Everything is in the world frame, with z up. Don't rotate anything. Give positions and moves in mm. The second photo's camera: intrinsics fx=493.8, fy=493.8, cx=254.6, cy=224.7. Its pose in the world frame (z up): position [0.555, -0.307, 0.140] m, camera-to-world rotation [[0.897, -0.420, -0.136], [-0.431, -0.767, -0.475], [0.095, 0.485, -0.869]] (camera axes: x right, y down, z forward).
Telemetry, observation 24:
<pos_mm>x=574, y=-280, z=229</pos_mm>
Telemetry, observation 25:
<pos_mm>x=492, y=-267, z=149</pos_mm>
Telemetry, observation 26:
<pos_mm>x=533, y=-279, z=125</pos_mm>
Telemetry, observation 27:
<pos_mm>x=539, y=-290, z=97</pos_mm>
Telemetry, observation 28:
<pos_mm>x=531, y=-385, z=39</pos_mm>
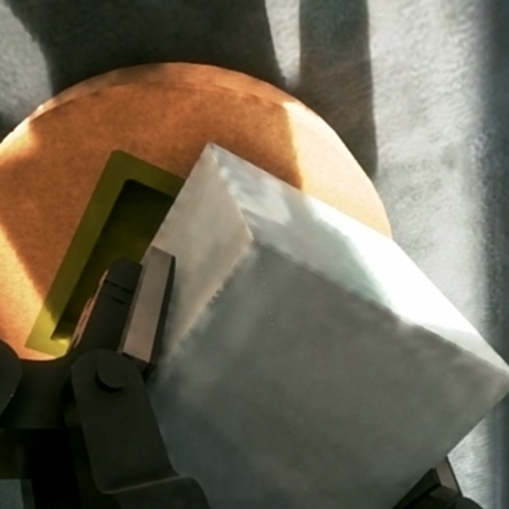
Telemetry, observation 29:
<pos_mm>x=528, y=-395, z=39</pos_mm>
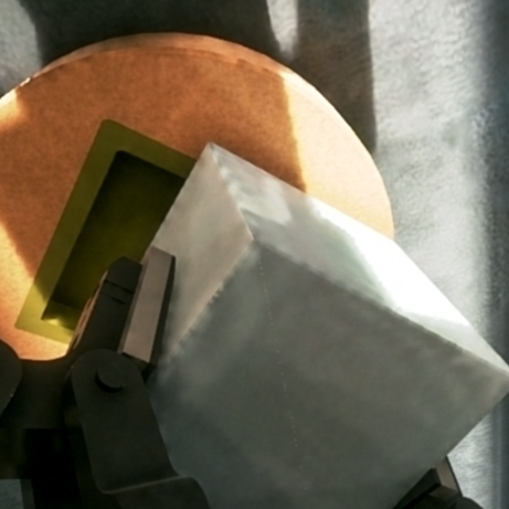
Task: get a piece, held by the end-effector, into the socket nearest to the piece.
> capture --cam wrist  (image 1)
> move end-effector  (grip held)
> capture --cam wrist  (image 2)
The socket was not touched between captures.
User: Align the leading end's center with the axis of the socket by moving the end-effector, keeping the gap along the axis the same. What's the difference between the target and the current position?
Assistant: x=-26, y=4, z=0

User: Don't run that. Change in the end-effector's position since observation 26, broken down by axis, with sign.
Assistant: x=-5, y=-116, z=-86

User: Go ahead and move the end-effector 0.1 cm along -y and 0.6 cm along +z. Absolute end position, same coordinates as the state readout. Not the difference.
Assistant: x=528, y=-396, z=45
